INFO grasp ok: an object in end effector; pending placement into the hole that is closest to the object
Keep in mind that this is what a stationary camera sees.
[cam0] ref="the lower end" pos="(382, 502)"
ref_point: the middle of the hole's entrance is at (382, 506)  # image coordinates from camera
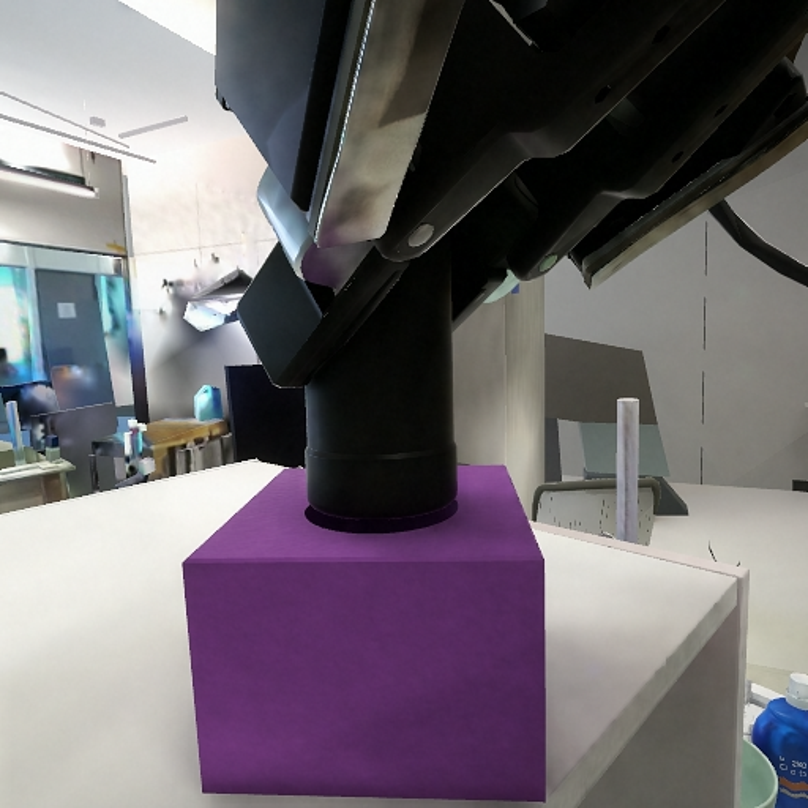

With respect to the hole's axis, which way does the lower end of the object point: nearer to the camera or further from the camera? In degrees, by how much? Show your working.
If it were straight, the object would be seen about 73° from end-on
It's seen about 76° from end-on
Its top leans 76 - 73 = 3° further from the camera, so its lower end points nearer to the camera
=> nearer, 3 deg
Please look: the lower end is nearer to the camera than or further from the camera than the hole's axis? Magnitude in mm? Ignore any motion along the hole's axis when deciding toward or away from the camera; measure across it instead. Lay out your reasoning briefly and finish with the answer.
Lower end at (382, 502), hole at (382, 506)
Gap along the axis ≈ 1.0 mm
Pushed straight in, it lands at (383, 507)
Its miss has a component of 0.3 px nearer to the camera
Scale that way ≈ 1.42 px/mm
Offset = 0.3 / 1.42 = 0.2 mm
=> nearer, 0.2 mm
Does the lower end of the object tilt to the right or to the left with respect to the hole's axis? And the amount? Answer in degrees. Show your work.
Lower end at (382, 502)
30 mm back along its center line: (378, 361)
If it were straight, that would be at (377, 361)
The difference has a component of 1.5 px to the right
At about 4.82 px/mm, that's 1.5 / 4.82 = 0.3 mm
Its top leans asin(0.3 / 30) = 1° that way, so its lower end points to the left
=> left, 1 deg
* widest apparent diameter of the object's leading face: 148 px
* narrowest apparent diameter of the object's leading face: 36 px
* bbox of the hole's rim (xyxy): [304, 485, 458, 533]
